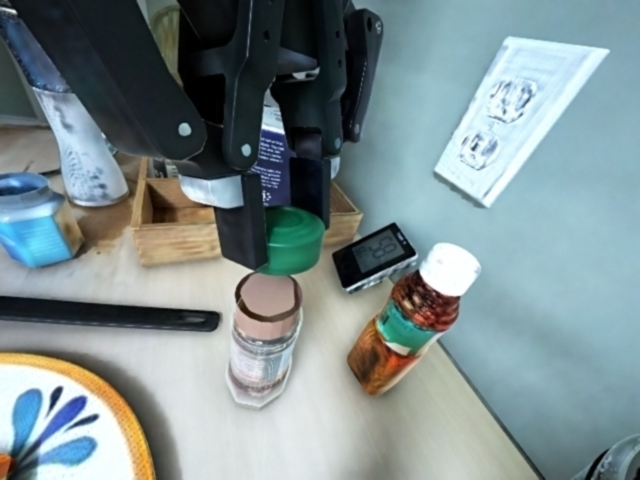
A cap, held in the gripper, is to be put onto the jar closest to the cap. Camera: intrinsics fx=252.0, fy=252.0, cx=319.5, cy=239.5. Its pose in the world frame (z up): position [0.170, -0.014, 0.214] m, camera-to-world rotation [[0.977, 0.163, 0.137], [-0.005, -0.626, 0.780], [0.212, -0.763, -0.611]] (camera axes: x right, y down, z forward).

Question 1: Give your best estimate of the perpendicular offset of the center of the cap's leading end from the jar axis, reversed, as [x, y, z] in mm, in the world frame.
[-2.3, -7.1, 0.0]

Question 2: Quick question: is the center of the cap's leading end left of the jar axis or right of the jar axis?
Right

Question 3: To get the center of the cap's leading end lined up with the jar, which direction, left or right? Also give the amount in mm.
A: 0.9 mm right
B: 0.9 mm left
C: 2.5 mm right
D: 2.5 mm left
D

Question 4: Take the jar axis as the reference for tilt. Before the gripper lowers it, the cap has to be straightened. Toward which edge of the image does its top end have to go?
Right

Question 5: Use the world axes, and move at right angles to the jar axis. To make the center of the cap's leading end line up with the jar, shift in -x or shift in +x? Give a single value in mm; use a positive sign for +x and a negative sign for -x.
-2.3

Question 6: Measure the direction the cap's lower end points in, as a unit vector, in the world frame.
[0.10, -0.17, -0.98]

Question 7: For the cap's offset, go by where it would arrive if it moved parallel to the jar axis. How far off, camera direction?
7.0 mm too far from the camera.

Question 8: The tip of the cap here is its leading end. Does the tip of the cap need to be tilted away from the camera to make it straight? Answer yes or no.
yes

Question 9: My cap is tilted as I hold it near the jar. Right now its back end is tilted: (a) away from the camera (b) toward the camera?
a

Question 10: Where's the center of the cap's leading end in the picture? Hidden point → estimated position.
[280, 251]

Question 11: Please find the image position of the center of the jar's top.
[269, 291]

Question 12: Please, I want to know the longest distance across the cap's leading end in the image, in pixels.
82 px

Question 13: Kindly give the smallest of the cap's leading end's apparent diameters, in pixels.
44 px

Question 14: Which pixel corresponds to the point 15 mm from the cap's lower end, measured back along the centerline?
[281, 224]

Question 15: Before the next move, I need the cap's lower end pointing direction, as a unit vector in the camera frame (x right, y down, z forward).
[-0.10, 0.87, 0.48]

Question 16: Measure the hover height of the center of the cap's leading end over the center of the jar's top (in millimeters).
23.1 mm

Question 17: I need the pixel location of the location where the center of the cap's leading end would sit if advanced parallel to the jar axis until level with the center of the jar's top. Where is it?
[275, 282]
